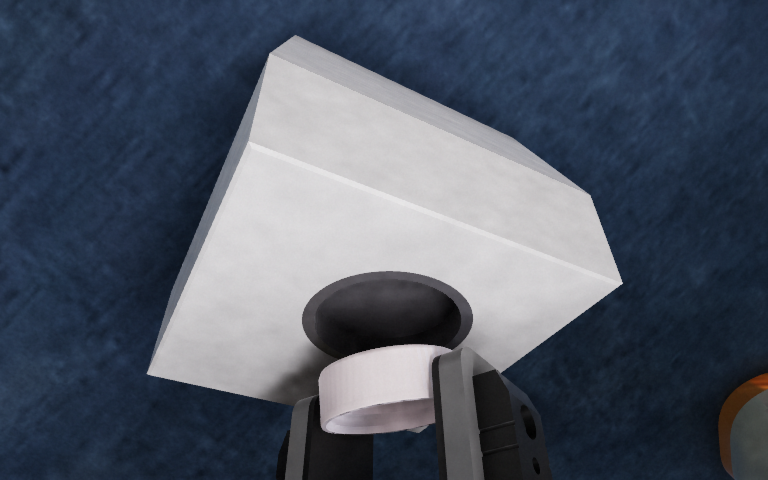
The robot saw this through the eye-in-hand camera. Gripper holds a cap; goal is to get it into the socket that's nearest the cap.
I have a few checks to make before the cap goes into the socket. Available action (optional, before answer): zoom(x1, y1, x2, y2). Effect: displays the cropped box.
zoom(260, 210, 510, 460)
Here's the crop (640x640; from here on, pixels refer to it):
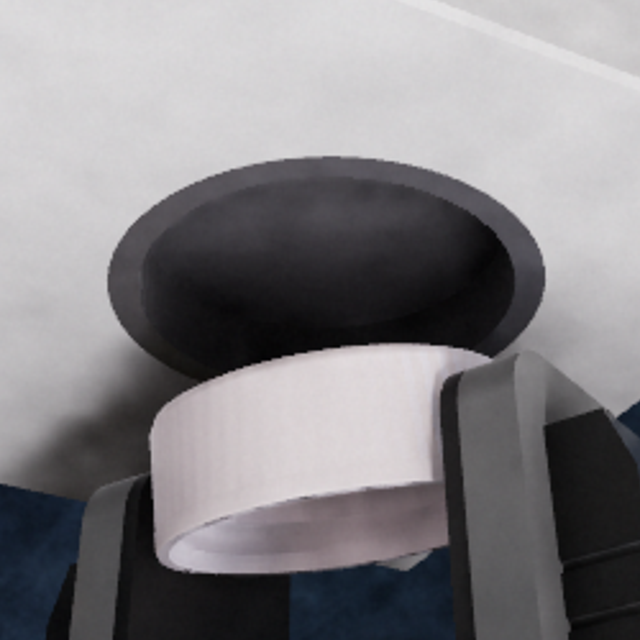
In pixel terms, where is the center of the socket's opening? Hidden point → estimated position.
[326, 293]
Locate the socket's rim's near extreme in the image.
[324, 177]
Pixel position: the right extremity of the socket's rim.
[514, 290]
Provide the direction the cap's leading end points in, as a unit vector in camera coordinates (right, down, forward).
[-0.14, -0.87, 0.48]
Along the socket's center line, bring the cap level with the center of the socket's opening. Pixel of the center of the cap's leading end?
[328, 335]
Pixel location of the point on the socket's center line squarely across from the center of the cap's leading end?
[327, 359]
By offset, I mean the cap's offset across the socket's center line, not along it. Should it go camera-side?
Yes.
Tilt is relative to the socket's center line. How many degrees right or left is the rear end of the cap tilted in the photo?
7.2° right.
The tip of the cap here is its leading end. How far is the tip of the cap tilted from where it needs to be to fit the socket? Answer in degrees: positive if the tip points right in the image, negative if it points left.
-7.2°
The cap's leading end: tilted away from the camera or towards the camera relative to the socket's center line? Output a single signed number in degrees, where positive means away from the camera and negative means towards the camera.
-13.4
